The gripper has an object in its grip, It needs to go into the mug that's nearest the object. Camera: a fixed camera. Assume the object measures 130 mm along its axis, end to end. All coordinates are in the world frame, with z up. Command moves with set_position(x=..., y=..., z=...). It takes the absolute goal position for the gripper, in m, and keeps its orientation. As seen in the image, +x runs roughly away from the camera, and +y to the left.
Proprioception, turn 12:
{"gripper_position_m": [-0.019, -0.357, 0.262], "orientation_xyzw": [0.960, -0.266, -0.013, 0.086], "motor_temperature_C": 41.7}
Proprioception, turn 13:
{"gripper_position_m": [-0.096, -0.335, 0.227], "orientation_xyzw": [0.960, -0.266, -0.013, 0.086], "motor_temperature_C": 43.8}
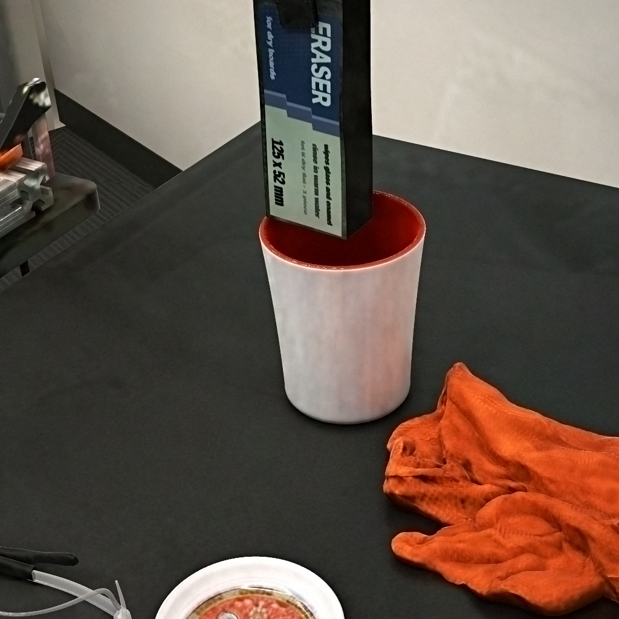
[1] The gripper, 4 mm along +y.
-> set_position(x=-0.096, y=-0.331, z=0.227)
